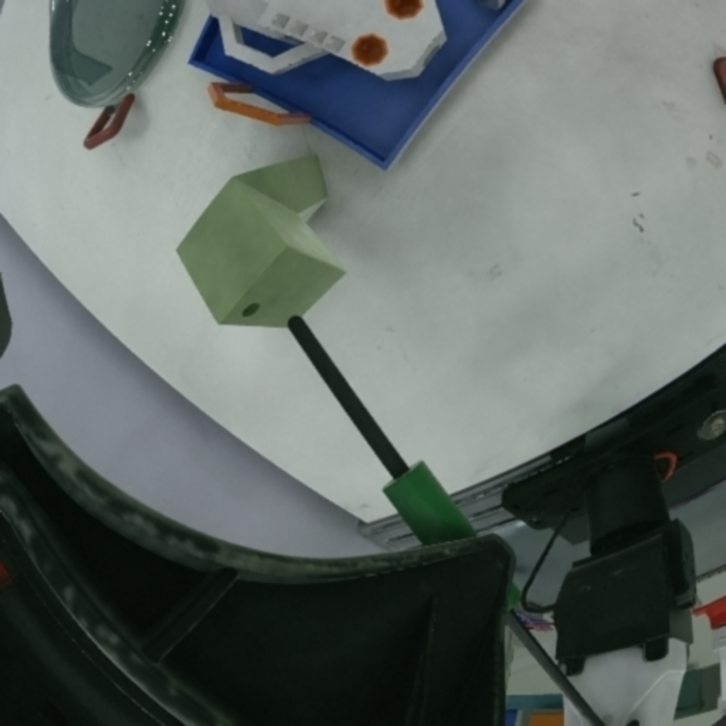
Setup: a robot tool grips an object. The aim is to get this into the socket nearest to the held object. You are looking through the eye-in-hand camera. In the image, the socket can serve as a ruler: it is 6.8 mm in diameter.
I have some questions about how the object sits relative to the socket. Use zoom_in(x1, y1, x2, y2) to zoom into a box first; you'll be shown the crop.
zoom_in(230, 230, 380, 380)
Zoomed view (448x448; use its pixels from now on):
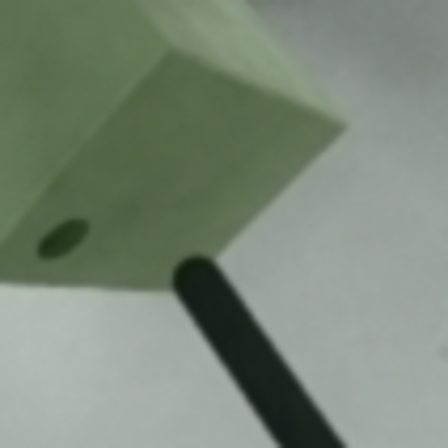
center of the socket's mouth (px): [63, 239]
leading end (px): [184, 261]
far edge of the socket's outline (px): [72, 250]
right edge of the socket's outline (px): [88, 221]
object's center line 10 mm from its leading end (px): [230, 329]
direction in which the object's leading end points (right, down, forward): [-0.58, -0.79, 0.23]
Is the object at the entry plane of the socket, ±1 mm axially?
no
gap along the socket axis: 9.2 mm
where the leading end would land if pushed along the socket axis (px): [142, 203]
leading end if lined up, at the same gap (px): [104, 300]
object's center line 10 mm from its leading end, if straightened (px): [233, 329]
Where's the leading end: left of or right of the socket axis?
right
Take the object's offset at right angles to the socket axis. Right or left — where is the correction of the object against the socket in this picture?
Left
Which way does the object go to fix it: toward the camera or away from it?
Toward the camera, 4.1 mm.
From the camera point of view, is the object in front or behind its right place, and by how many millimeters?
Behind, 4.1 mm
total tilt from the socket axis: 3°
